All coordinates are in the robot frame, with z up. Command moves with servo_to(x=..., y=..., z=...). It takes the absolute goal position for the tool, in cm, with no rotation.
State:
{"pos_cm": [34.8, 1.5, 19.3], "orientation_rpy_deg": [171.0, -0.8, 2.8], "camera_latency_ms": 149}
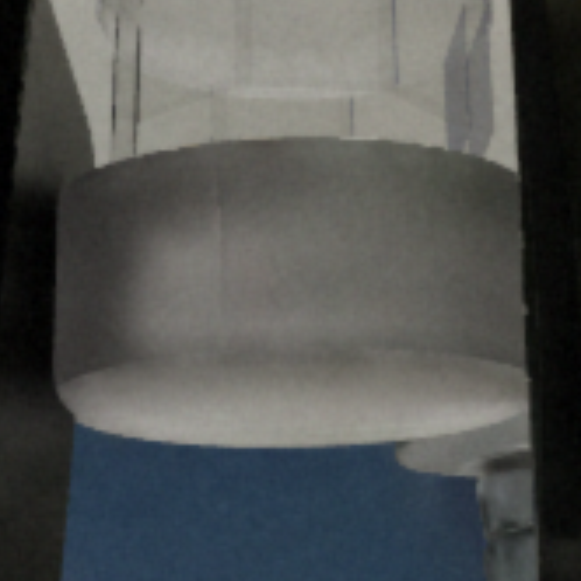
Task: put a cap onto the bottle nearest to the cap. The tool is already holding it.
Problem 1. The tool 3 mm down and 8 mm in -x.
servo_to(x=34.0, y=1.5, z=19.0)

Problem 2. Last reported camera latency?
149 ms
